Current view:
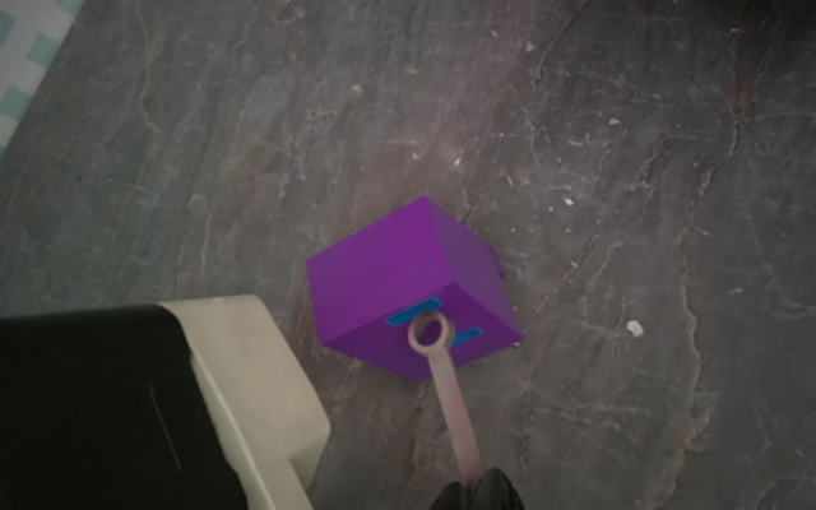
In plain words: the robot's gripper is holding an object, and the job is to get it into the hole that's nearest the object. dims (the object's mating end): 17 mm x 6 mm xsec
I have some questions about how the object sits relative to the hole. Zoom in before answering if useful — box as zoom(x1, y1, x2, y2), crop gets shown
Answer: zoom(330, 290, 540, 500)
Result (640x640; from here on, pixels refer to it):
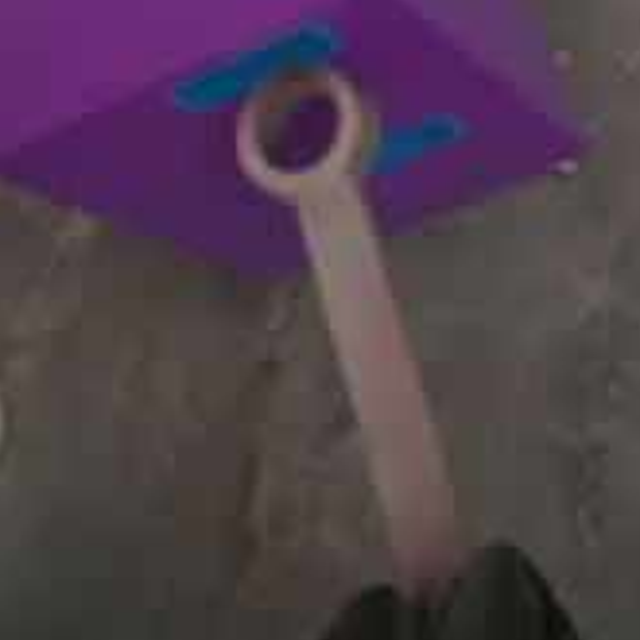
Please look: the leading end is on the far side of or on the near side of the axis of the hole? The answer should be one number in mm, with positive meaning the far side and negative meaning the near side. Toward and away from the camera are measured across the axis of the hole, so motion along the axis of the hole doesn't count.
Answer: 2
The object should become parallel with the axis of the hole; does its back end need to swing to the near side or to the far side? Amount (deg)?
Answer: far side, 1 degree
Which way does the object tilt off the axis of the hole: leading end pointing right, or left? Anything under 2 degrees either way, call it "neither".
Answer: neither
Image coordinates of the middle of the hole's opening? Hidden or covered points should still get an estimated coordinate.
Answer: [254, 68]
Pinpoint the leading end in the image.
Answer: [288, 70]
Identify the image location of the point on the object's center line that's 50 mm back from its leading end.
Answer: [415, 483]
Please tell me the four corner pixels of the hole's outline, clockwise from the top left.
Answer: [170, 91], [308, 25], [338, 46], [203, 109]
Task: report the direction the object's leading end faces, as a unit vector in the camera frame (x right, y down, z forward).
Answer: [-0.25, -0.81, 0.53]
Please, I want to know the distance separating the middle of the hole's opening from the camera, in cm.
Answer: 19.6 cm
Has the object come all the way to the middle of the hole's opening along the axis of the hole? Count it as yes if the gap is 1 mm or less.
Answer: yes
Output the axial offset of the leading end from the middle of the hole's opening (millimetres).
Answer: 1 mm
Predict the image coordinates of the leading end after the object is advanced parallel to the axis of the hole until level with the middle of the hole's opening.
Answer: [287, 65]
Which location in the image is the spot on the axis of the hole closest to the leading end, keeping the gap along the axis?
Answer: [255, 74]
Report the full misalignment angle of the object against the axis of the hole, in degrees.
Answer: 1 degree
